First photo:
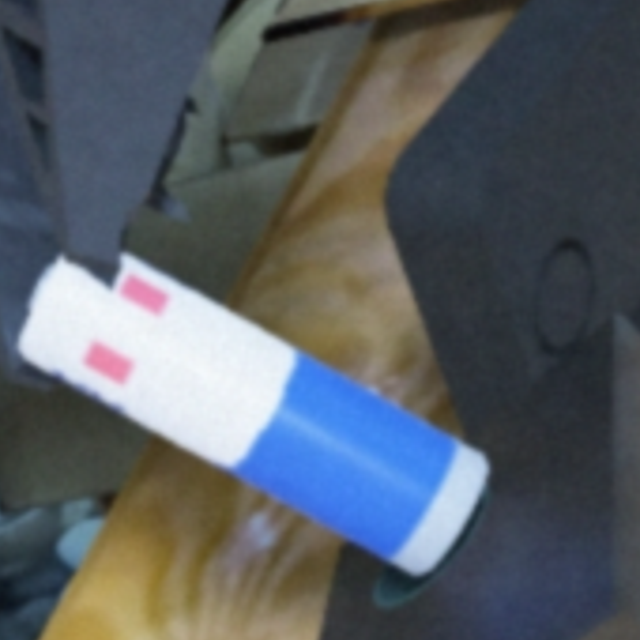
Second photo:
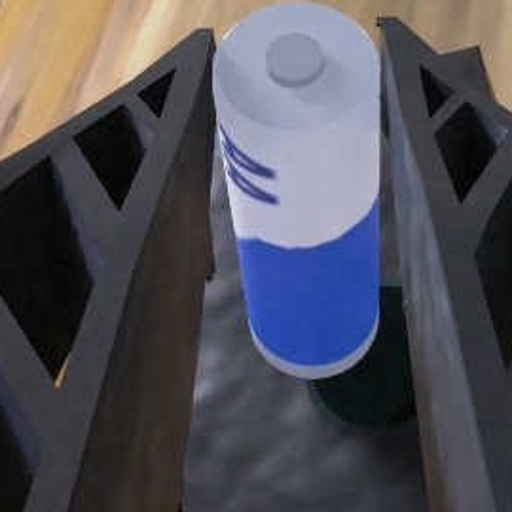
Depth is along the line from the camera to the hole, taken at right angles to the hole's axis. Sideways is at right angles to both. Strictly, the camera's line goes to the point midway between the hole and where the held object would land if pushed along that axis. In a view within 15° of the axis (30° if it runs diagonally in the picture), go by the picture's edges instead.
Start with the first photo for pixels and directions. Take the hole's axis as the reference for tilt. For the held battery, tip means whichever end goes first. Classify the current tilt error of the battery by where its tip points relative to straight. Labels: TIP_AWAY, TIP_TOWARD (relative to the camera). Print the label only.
TIP_TOWARD
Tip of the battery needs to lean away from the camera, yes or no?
Yes
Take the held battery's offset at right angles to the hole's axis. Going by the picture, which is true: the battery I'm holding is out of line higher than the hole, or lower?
higher
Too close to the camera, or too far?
Too close.
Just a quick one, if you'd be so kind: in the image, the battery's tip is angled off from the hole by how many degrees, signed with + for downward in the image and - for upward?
-12°
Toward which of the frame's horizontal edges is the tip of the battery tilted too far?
Toward the top edge
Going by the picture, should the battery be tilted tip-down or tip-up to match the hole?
tip-down
